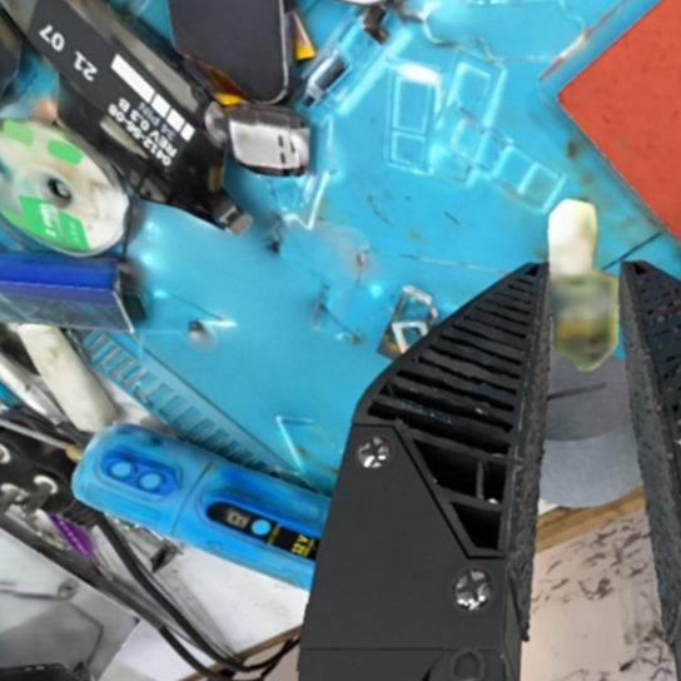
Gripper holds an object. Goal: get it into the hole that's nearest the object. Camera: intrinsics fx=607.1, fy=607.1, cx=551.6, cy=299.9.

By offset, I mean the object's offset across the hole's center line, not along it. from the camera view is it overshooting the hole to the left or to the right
to the right
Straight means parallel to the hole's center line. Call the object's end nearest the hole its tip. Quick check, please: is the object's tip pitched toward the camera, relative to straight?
No
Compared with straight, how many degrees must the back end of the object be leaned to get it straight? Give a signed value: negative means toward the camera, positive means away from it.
+7°
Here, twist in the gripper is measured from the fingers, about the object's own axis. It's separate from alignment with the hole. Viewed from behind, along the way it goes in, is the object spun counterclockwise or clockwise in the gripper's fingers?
counterclockwise
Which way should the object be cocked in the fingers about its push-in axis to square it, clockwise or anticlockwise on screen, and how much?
clockwise, 3°
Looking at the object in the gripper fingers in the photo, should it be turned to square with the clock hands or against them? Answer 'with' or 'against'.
with
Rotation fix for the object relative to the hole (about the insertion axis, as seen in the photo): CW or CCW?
CCW
